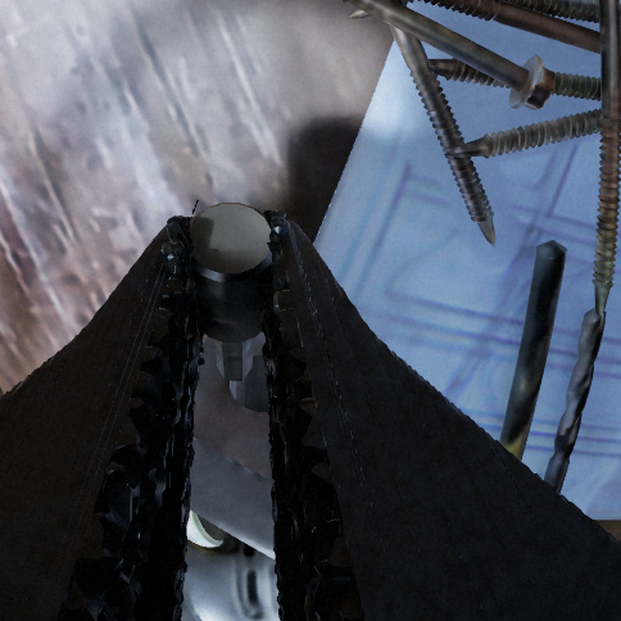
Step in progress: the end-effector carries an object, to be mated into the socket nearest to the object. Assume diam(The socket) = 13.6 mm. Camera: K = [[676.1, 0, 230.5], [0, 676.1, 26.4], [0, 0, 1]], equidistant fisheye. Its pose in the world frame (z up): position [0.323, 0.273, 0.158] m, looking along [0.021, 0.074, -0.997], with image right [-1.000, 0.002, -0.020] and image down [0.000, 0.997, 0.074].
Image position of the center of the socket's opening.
(265,382)

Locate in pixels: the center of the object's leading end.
(234,368)

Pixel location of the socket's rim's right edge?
(301,382)

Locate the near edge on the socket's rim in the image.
(265,412)

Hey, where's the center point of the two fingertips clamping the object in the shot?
(232,248)

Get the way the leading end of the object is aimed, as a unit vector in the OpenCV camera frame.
[0.02, 0.77, 0.64]

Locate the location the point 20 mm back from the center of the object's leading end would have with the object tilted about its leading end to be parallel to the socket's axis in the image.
(234,303)

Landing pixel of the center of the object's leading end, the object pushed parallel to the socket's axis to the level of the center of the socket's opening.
(234,375)

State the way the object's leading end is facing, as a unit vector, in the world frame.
[-0.01, 0.81, -0.58]

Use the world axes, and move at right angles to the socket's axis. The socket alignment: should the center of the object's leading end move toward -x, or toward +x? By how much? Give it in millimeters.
6 mm -x

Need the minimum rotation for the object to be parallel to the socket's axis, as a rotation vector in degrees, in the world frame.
[12, 0, 0]

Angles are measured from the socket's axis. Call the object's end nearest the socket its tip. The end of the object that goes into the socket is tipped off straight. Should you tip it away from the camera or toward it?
toward

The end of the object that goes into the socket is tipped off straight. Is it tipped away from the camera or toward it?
away

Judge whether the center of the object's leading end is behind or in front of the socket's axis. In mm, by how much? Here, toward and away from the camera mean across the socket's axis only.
1 mm behind

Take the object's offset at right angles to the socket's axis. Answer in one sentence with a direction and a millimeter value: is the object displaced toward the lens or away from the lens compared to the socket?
It is displaced 1 mm away from the lens.
